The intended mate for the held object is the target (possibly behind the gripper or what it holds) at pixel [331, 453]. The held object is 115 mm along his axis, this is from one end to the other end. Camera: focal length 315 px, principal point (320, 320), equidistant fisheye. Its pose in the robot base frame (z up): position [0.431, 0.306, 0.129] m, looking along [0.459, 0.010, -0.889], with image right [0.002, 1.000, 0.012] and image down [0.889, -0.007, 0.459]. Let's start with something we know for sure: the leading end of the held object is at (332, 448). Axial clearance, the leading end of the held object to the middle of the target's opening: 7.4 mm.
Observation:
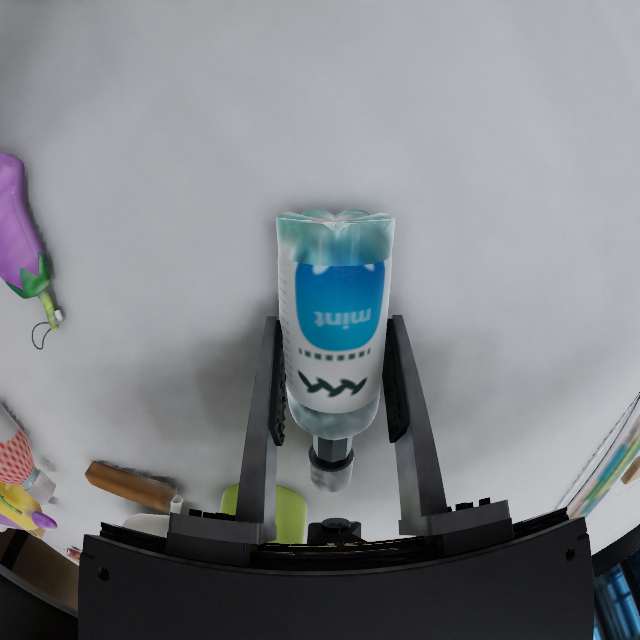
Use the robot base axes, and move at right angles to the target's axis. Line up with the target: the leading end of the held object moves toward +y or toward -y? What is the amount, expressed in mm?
-y, 0.4 mm
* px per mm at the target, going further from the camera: 1.4

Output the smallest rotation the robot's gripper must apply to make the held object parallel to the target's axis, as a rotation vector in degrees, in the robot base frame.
[0, 2, 0]

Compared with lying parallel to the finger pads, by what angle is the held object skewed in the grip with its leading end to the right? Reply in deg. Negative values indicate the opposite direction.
0

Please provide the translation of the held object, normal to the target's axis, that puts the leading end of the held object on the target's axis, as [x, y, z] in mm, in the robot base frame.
[0.0, -0.4, -1.9]
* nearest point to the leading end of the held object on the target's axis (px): (331, 445)
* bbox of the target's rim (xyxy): [312, 439, 350, 469]
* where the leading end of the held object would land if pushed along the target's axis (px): (331, 456)

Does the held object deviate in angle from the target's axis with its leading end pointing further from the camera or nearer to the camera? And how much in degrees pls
nearer, 2°

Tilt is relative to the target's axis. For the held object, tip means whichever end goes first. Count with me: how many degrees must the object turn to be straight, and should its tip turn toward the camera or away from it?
2 degrees, away from the camera.

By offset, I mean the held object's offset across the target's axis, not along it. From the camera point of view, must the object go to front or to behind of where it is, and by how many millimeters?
To behind, 1.9 mm

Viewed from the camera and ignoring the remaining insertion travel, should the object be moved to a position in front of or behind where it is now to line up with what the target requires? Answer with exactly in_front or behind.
behind

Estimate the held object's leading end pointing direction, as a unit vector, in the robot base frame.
[1.00, 0.01, 0.02]

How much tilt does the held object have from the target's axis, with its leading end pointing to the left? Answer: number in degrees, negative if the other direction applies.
-1
